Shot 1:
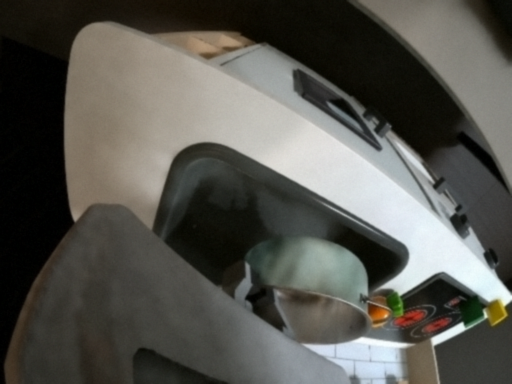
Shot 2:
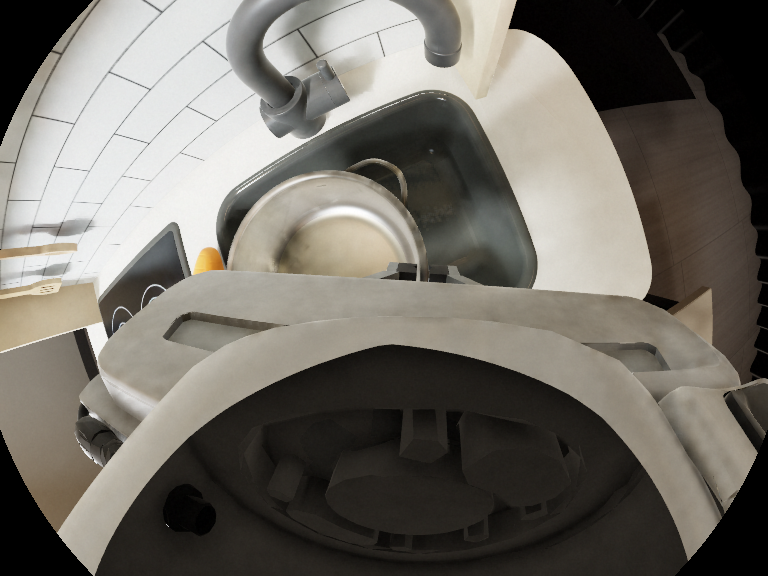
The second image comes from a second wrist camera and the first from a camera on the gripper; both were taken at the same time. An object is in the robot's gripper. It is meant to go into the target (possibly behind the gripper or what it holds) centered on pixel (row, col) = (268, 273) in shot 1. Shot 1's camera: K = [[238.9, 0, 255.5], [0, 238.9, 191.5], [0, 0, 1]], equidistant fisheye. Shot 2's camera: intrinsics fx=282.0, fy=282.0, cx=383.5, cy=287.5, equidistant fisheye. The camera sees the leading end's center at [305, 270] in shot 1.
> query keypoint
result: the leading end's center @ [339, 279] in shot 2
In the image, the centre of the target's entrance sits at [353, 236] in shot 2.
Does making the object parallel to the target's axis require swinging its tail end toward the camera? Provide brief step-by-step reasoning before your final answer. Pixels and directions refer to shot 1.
If it were straight, the object would be seen about 56° from end-on
It's seen about 58° from end-on
Its tail end leans 58 - 56 = 2° away from the camera, so its leading end points toward the camera
Final answer: yes
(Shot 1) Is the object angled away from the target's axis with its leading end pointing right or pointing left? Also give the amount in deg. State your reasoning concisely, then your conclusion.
Leading end at [305, 270]
50 mm back along its center line: [294, 321]
If it were straight, that would be at [304, 321]
The difference has a component of 9.8 px left
At about 1.28 px/mm, that's 9.8 / 1.28 = 7.7 mm
Its tail end leans asin(7.7 / 50) = 9° that way, so its leading end points right
Final answer: right, 9 deg
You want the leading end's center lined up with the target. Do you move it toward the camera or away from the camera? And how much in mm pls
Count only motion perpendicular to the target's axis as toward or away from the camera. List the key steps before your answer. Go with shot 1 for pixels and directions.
Shot 1: leading end at [305, 270], target at [273, 268]
Shot 2: leading end at [339, 279], target at [353, 236]
Let g be the gap along the axis, d the offset away from shot 1's camera, and s the offset to the right in shot 1
s ≈ 29.2 mm
In shot 1 it looks -0.7 mm out along the axis: 0.83 g + 0.56 d - 0.04 s = -0.7
In shot 2 it looks 5.0 mm out along the axis: 0.28 g + 0.86 d + 0.42 s = 5.0
Solving: g = 8.0 mm, d = -11.1 mm
Final answer: away, 11.1 mm
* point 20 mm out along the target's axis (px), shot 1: [272, 286]
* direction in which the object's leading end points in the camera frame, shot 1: [0.28, -0.63, 0.73]
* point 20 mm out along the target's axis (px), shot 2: [344, 235]
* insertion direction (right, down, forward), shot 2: [0.17, -0.13, 0.98]
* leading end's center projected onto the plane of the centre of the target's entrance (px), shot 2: [343, 278]
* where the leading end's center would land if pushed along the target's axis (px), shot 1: [305, 262]
